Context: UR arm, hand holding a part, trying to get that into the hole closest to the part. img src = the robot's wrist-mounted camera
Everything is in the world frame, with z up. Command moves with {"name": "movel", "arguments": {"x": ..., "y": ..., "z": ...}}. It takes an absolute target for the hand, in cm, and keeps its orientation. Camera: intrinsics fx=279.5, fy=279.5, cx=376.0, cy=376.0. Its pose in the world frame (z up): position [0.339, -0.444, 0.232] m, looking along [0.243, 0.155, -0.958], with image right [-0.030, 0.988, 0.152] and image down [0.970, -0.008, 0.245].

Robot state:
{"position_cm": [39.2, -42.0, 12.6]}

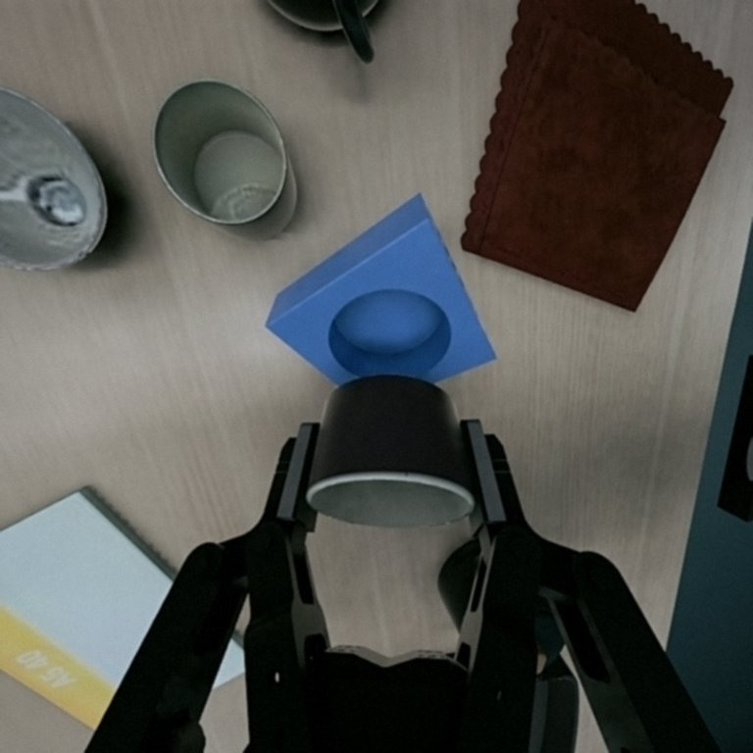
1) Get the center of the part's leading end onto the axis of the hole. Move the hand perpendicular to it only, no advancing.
{"name": "movel", "arguments": {"x": 38.4, "y": -42.0, "z": 13.1}}
